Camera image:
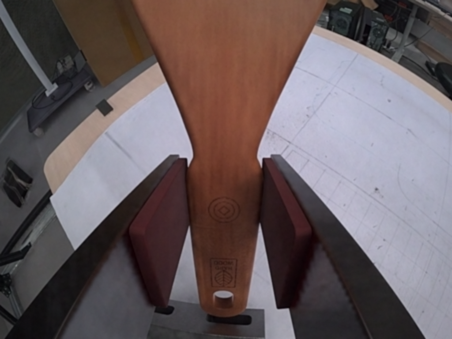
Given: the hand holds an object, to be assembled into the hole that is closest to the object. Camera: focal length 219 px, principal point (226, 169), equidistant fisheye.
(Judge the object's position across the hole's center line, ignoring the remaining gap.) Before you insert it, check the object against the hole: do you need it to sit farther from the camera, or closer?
Closer
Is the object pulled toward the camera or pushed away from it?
pushed
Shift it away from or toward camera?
Toward
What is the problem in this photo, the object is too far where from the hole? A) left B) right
A
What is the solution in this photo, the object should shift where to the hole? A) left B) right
B
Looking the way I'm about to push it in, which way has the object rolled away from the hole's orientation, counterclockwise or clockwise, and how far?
Counterclockwise, 6°.
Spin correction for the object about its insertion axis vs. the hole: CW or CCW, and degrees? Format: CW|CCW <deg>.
CW 6
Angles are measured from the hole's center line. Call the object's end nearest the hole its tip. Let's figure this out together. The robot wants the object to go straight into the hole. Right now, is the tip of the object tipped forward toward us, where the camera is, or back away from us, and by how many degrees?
Back away from us, 22 degrees.
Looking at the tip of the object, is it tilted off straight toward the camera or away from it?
Away
